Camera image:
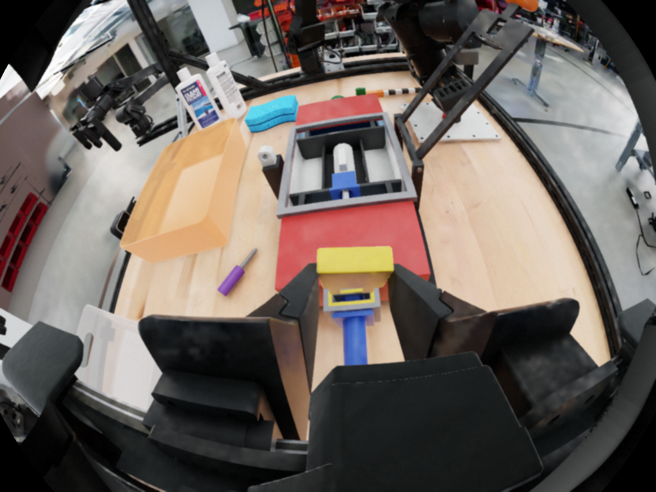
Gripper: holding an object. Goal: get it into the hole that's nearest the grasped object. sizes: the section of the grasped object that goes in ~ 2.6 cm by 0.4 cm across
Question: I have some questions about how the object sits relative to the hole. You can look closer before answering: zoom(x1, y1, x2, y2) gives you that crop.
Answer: zoom(270, 190, 440, 360)
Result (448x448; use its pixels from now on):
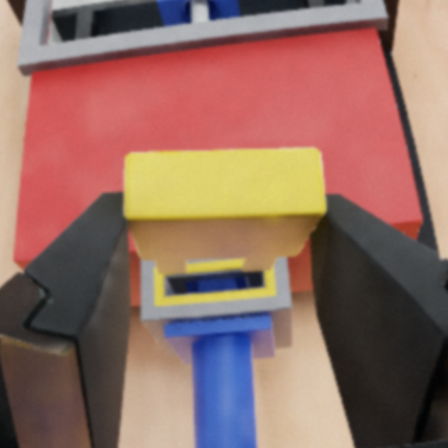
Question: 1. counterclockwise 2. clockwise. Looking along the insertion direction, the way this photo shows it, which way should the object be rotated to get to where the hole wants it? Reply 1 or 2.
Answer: 1
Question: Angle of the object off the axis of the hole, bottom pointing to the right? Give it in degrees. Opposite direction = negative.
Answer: -5
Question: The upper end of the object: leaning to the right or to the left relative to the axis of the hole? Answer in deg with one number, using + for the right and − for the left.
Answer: +5
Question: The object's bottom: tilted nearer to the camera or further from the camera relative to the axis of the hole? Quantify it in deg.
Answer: 11° further
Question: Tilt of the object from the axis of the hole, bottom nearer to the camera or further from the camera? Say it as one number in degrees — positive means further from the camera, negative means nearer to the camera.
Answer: +11
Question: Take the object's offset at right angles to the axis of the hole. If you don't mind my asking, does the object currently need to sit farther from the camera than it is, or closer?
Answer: farther
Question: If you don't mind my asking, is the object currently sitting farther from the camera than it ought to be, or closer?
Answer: closer
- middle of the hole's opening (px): (213, 281)
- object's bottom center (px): (213, 267)
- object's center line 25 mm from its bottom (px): (217, 241)
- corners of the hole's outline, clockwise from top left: (163, 274), (263, 265), (265, 287), (164, 296)
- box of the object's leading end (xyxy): [161, 260, 266, 273]
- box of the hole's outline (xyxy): [163, 265, 265, 296]
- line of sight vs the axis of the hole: 21°
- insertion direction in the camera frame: [0.20, 0.51, 0.84]
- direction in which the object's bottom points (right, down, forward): [0.06, 0.38, 0.92]
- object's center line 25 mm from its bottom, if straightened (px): (199, 223)
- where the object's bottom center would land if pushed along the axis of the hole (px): (226, 305)
